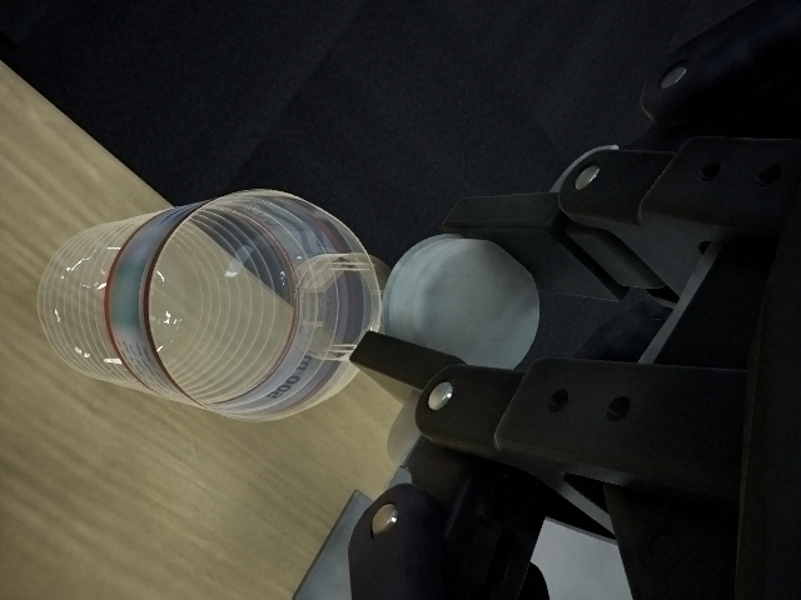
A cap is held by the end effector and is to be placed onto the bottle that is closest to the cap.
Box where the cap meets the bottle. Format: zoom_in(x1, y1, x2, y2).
zoom_in(240, 170, 550, 480)
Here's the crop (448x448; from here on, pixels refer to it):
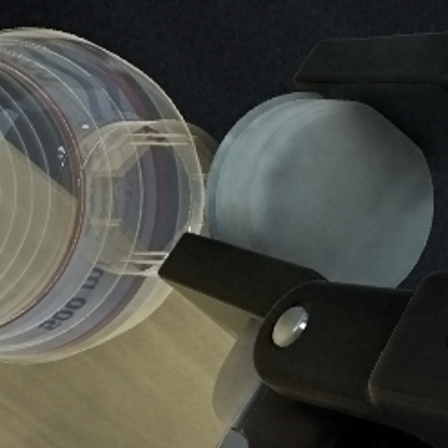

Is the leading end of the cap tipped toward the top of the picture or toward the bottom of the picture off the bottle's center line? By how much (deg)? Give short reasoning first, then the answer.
Leading end at (303, 199)
10 mm back along its center line: (339, 205)
If it were straight, that would be at (352, 200)
The difference has a component of 4.8 px toward the bottom of the picture
At about 7.75 px/mm, that's 4.8 / 7.75 = 0.6 mm
Its back end leans asin(0.6 / 10) = 3° that way, so its leading end points toward the top of the picture
Answer: 3° up

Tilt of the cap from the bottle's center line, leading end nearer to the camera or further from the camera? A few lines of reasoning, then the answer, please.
If it were straight, the cap would be seen about 39° from end-on
It's seen about 27° from end-on
Its back end leans 39 - 27 = 12° nearer to the camera, so its leading end points further from the camera
Answer: further

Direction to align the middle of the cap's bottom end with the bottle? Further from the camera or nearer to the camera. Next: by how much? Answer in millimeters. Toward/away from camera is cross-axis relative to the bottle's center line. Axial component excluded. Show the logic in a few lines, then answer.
Leading end at (303, 199), bottle at (173, 198)
Gap along the axis ≈ 33.2 mm
Pushed straight on, it lands at (170, 197)
Its miss has a component of 2.9 px nearer to the camera
Scale that way ≈ 5.31 px/mm
Offset = 2.9 / 5.31 = 0.5 mm
Answer: 0.5 mm further

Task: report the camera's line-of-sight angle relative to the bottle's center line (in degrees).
33

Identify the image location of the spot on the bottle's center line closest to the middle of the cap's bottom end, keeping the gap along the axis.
(306, 202)
